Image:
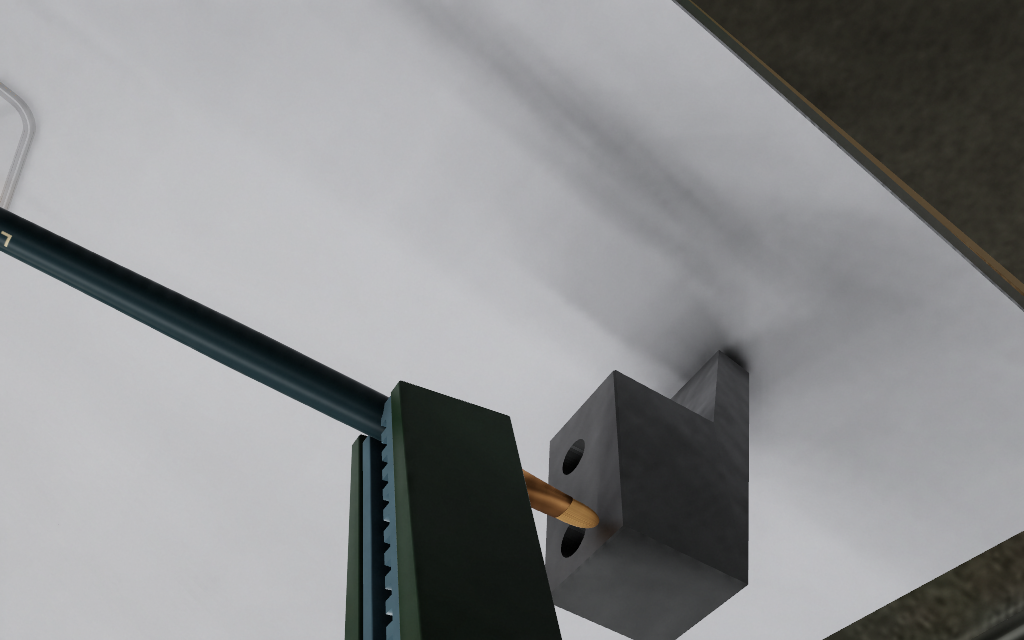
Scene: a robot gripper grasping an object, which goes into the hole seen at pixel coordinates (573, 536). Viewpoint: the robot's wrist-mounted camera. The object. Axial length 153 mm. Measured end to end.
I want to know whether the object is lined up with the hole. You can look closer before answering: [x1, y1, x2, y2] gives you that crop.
[510, 450, 690, 630]
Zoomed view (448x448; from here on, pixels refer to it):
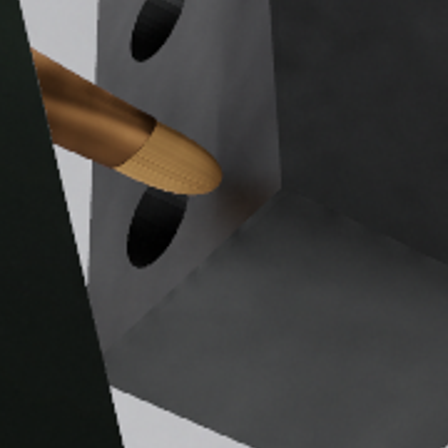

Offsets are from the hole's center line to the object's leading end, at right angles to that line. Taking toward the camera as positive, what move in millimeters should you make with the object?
-9 mm

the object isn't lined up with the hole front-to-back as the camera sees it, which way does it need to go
back, away from the camera

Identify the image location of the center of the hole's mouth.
(157,216)

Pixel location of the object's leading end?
(217,186)

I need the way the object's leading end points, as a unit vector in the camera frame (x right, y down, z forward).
[0.84, 0.47, 0.28]

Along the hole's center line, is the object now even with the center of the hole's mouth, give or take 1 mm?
Yes

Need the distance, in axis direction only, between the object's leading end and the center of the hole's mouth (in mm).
0

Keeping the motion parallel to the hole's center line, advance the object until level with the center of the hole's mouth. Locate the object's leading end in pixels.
(221,187)

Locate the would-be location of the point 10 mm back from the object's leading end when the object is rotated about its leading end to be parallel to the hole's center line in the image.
(115,137)
